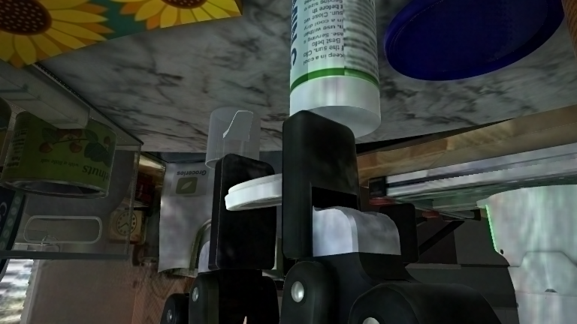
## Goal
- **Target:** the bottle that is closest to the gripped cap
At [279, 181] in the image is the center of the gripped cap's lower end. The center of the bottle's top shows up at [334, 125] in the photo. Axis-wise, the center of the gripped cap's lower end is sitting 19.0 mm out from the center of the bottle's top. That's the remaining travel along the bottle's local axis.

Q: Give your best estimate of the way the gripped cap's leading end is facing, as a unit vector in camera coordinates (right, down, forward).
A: [-0.18, -0.96, 0.19]
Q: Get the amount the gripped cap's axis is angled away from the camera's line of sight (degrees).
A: 82
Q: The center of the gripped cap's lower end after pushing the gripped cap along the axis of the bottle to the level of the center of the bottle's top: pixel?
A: [281, 124]
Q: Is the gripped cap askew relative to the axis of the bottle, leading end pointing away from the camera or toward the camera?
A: Toward
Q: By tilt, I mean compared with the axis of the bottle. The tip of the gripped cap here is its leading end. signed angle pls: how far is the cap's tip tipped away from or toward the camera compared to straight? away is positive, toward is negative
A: -5°
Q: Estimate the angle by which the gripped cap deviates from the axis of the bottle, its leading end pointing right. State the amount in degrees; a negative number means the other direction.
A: -11
